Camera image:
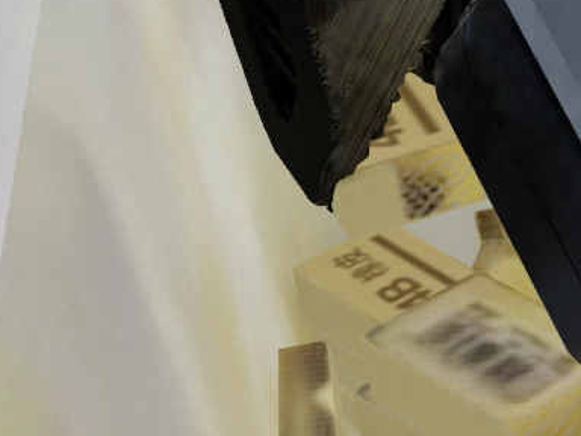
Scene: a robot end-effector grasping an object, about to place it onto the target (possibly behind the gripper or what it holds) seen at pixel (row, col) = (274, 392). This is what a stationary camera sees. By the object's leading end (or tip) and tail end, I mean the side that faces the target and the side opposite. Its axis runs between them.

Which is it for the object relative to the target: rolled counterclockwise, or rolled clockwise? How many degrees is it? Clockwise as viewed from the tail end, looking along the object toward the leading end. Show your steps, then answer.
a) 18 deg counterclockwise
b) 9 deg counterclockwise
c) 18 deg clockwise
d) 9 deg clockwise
Across its leading end, its midline runs from (317, 192) to (456, 149)
Matched to the target, that would run from (327, 202) to (445, 140)
So it's rolled about 18° clockwise
Final answer: c

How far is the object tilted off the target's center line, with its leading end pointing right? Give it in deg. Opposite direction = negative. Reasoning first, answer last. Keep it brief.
Leading end at (387, 170)
10 mm back along its center line: (375, 111)
If it were straight, that would be at (375, 111)
The difference has a component of 0.2 px left
At about 7.07 px/mm, that's 0.2 / 7.07 = 0.0 mm
Its tail end leans asin(0.0 / 10) = 0° that way
Final answer: 0

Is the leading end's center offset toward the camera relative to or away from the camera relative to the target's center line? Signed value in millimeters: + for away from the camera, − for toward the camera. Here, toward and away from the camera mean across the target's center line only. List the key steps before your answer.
Leading end at (387, 170), target at (392, 274)
Gap along the axis ≈ 15.5 mm
Pushed straight on, it lands at (405, 261)
Its miss has a component of 10.3 px away from the camera
Scale that way ≈ 3.62 px/mm
Offset = 10.3 / 3.62 = 2.8 mm
Final answer: 2.8

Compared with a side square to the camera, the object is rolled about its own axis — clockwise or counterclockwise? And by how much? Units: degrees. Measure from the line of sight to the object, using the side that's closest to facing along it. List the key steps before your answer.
Across its leading end, its midline runs from (317, 192) to (456, 149)
Square to the camera, that would run from (315, 185) to (459, 156)
So it's rolled about 12° counterclockwise
Final answer: Counterclockwise, 12 deg

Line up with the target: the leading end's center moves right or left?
Left

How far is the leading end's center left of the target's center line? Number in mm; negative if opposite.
-2.3

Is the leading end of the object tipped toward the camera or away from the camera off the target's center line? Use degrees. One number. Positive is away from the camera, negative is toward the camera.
1

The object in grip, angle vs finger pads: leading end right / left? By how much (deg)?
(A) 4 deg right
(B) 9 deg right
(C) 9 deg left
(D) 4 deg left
A
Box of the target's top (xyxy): [288, 215, 500, 337]
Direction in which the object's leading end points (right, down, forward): [0.23, 0.85, 0.48]
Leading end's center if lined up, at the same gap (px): (373, 183)
